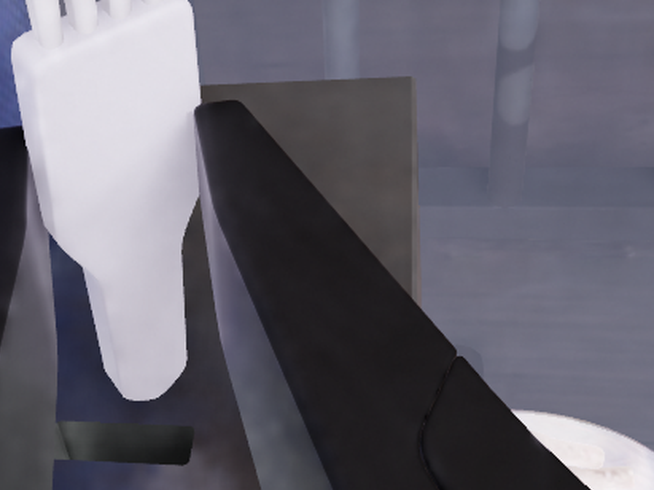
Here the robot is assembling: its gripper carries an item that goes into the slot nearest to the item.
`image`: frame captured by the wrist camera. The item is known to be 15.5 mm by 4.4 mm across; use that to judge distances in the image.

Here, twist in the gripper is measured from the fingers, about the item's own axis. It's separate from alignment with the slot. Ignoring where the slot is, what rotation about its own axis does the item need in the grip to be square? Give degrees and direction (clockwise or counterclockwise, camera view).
26° clockwise
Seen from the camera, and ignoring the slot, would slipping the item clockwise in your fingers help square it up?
Yes
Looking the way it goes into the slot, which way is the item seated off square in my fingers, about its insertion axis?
Counterclockwise
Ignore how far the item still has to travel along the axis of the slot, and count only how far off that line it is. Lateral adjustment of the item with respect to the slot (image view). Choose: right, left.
Left
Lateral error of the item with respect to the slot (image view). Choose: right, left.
Right
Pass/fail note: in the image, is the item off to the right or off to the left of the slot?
Off to the right
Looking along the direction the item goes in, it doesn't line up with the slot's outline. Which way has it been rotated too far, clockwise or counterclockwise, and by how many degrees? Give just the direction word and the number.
counterclockwise 40
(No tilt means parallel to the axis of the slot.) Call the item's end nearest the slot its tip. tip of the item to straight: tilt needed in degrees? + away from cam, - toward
-7°
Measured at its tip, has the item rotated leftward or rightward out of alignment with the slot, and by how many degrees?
Leftward, 4°
